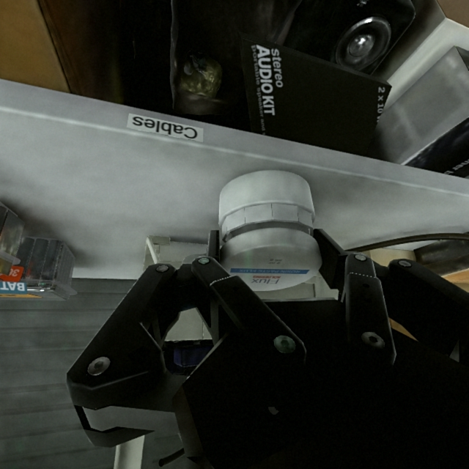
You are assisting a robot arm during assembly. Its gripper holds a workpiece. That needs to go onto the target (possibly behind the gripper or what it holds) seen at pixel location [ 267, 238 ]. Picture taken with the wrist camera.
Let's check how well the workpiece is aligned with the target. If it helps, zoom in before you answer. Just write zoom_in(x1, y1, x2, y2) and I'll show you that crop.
zoom_in(180, 180, 340, 340)
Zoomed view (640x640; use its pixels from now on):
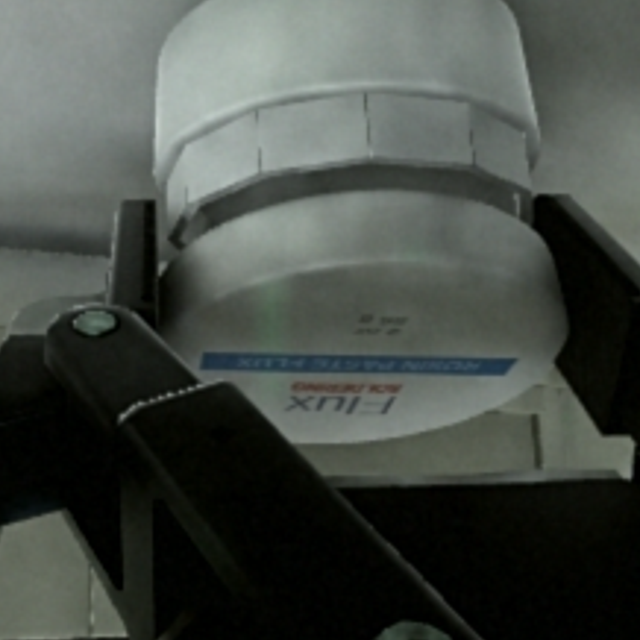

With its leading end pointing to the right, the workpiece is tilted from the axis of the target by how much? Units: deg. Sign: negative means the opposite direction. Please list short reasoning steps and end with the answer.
Leading end at (348, 299)
10 mm back along its center line: (355, 355)
If it were straight, that would be at (352, 360)
The difference has a component of 2.8 px to the right
At about 6.45 px/mm, that's 2.8 / 6.45 = 0.4 mm
Its tail end leans asin(0.4 / 10) = 2° that way, so its leading end points to the left
So: -2

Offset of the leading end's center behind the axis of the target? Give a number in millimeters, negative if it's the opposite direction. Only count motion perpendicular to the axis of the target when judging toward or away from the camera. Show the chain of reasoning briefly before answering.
Leading end at (348, 299), target at (349, 233)
Gap along the axis ≈ 8.9 mm
Pushed straight on, it lands at (343, 246)
Its miss has a component of 13.1 px away from the viewer
Scale that way ≈ 2.07 px/mm
Offset = 13.1 / 2.07 = 6.3 mm
So: +6.3

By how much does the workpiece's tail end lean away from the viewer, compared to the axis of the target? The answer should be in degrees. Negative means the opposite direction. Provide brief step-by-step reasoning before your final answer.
If it were straight, the workpiece would be seen about 74° from end-on
It's seen about 62° from end-on
Its tail end leans 74 - 62 = 12° toward the viewer, so its leading end points away from the viewer
So: -12
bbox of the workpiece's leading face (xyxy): [149, 184, 552, 381]
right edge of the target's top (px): (536, 218)
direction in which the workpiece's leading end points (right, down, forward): [-0.04, -0.83, 0.55]
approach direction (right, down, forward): [-0.03, -0.93, 0.36]
